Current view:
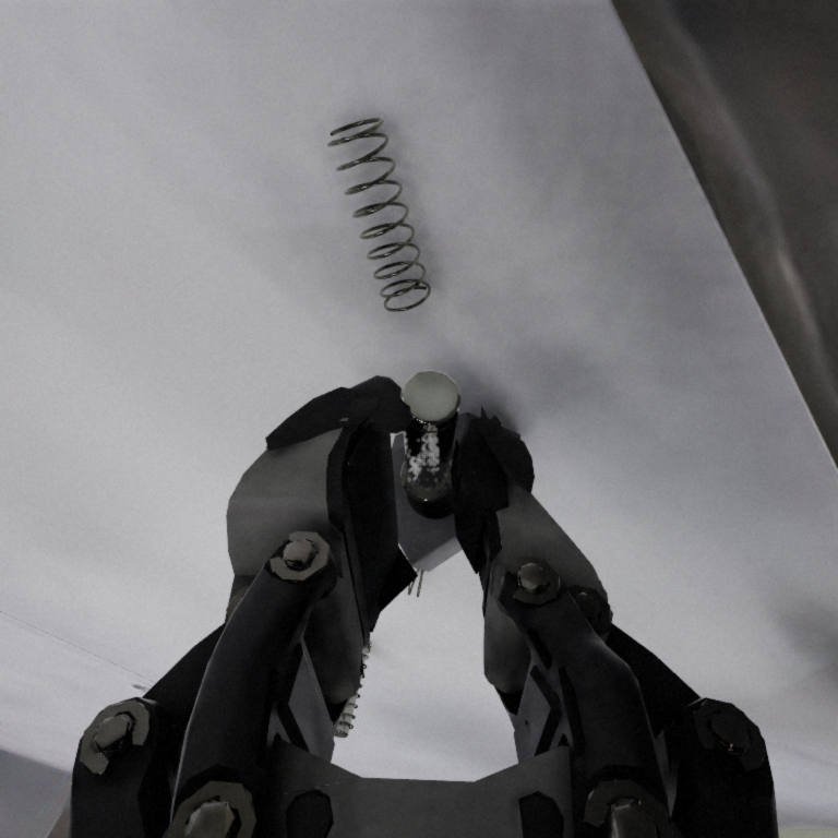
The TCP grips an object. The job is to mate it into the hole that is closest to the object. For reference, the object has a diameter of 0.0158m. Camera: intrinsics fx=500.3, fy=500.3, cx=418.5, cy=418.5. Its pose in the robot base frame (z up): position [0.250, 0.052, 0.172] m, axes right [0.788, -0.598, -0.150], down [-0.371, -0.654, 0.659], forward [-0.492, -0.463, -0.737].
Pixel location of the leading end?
(427, 476)
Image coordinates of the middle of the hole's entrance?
(436, 487)
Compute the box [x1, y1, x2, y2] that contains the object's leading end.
[400, 452, 453, 502]
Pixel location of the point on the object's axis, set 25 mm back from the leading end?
(428, 450)
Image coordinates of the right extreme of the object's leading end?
(453, 476)
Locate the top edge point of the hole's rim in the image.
(436, 457)
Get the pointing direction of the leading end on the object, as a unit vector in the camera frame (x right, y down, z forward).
[0.00, 0.38, 0.93]
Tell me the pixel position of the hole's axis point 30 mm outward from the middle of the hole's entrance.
(408, 461)
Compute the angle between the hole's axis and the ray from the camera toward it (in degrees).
20
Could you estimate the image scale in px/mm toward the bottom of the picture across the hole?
3.0
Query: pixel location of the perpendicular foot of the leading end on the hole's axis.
(426, 477)
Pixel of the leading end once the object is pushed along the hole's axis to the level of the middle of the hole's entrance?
(437, 486)
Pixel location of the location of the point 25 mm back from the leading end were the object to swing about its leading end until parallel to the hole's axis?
(400, 452)
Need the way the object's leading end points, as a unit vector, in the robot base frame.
[-0.59, -0.68, -0.43]
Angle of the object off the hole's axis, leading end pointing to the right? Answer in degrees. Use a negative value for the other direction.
-16
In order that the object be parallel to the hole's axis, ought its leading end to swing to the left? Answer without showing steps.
no
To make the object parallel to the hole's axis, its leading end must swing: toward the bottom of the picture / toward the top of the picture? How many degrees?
0 deg
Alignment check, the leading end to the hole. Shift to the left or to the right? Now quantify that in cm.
0.0 cm
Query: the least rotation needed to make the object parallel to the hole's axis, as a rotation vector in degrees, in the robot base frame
[-2, -7, 14]
